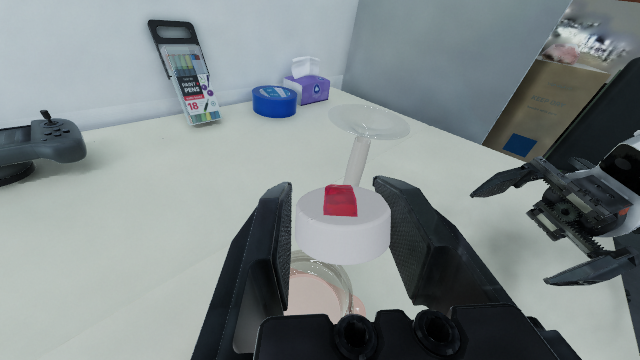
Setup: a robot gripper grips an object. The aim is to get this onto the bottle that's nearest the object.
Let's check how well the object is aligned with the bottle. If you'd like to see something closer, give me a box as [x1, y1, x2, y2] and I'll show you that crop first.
[160, 90, 430, 360]
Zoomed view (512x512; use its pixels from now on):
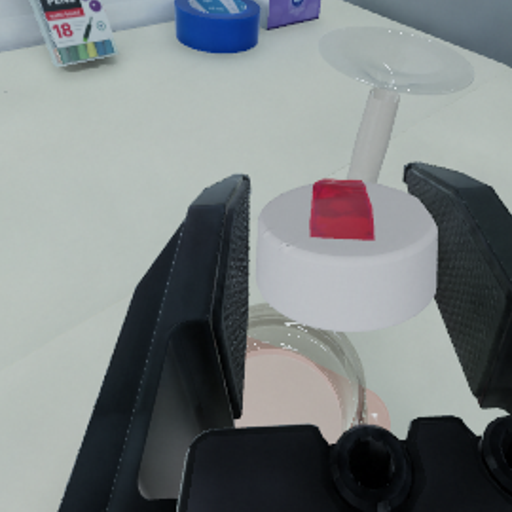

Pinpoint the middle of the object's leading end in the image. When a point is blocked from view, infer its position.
[345, 270]

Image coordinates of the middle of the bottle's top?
[280, 375]

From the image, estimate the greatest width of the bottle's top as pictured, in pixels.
180 px

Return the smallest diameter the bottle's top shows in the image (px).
174 px

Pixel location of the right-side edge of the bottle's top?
[367, 402]

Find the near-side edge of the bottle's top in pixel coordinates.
[251, 475]

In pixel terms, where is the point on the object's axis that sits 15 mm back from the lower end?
[346, 210]

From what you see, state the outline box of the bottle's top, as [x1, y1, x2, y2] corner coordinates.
[189, 300, 367, 478]

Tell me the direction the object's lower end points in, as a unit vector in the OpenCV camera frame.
[0.02, 0.93, 0.35]

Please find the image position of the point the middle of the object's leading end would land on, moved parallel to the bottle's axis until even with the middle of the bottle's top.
[337, 296]

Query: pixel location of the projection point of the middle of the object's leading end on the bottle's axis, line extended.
[285, 349]

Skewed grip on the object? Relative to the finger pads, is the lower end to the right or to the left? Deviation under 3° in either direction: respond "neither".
neither

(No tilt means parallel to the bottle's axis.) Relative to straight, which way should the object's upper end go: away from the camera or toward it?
Its upper end should go toward the camera.

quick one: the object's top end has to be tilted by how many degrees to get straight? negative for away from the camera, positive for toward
+15°

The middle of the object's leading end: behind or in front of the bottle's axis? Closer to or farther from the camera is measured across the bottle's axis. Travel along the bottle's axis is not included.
Behind

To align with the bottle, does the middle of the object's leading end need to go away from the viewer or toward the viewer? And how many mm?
Toward, 23 mm
